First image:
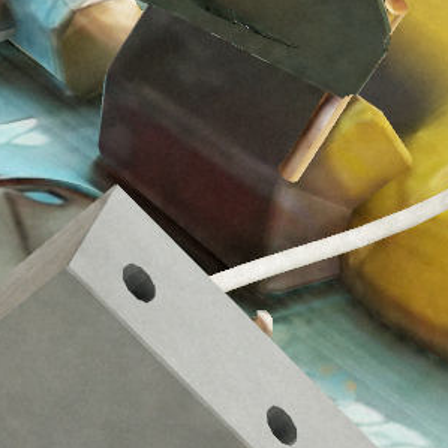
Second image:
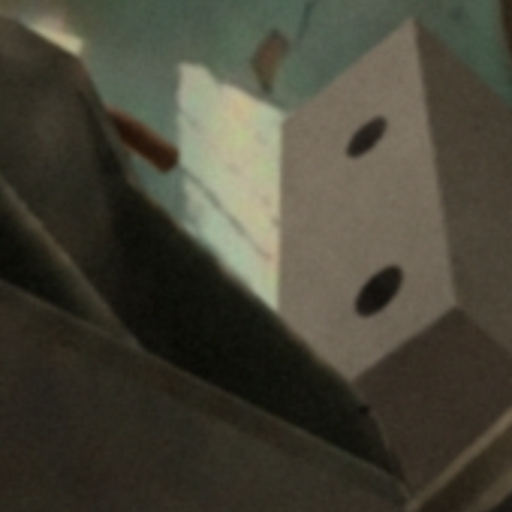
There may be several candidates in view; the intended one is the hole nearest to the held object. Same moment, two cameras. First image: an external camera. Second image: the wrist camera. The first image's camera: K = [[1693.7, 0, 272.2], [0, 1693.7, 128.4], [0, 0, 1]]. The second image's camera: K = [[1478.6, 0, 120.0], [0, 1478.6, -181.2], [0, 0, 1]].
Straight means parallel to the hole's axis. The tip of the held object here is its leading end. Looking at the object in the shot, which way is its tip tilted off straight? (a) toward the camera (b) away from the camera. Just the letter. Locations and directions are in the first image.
b
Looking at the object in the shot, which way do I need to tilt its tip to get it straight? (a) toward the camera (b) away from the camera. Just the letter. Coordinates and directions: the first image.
a
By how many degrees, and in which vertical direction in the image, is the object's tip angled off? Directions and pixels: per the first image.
17° down
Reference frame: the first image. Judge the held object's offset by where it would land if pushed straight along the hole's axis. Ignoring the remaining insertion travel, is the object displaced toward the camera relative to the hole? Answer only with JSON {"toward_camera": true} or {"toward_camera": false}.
{"toward_camera": false}
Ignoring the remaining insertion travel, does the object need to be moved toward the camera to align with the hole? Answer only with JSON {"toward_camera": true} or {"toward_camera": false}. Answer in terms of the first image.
{"toward_camera": true}
